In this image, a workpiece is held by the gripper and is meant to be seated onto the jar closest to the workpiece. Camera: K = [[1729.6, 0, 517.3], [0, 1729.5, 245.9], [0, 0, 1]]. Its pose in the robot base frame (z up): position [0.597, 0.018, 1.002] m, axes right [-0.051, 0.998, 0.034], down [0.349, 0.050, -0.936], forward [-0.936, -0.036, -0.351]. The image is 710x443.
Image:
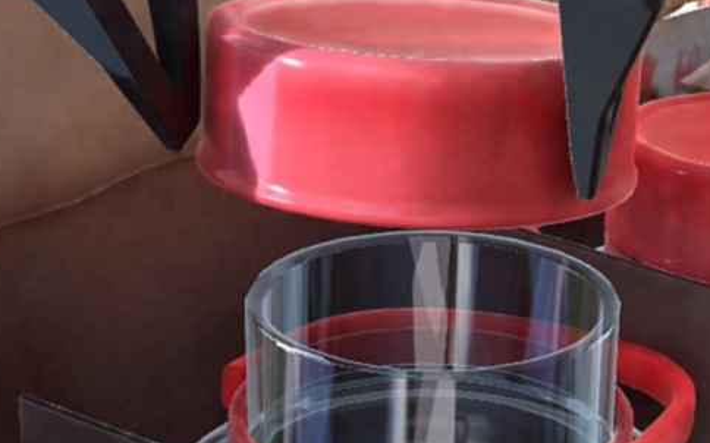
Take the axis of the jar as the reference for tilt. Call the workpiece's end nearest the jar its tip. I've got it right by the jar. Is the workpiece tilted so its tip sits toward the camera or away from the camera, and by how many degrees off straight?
Tip toward the camera, 3°
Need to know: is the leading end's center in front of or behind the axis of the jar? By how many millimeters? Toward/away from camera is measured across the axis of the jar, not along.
9.4 mm in front
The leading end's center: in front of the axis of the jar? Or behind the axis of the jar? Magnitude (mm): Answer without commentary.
9.4 mm in front
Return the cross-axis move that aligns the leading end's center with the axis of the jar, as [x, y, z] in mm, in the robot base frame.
[-9.8, 3.7, 0.0]
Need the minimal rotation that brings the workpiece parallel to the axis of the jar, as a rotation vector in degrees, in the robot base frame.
[2, 3, 0]
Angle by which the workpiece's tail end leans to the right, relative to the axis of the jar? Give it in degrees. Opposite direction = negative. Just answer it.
+2
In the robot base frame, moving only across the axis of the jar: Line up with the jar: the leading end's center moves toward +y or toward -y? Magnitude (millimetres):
3.7 mm +y
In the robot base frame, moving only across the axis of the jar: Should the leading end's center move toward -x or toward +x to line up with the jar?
-x
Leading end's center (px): (418, 165)
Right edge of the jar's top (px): (620, 296)
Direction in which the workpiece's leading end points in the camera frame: [-0.07, 0.95, 0.30]
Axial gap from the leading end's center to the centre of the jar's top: 38.5 mm
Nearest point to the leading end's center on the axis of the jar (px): (436, 154)
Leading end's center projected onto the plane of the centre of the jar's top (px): (416, 307)
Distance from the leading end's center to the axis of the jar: 10.5 mm
